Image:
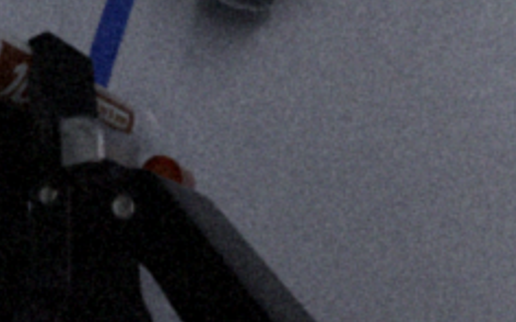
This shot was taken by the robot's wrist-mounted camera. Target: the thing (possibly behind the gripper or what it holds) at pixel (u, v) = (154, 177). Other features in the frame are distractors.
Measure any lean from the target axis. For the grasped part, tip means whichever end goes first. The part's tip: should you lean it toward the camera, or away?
away
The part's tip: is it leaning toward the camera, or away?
toward
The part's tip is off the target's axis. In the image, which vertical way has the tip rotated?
Down
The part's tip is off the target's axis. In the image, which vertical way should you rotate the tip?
Up
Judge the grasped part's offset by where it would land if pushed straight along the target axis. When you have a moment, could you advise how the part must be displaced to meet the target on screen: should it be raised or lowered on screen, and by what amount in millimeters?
Lowered, 13.9 mm
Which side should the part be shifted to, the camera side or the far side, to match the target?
The far side, 1.8 mm.
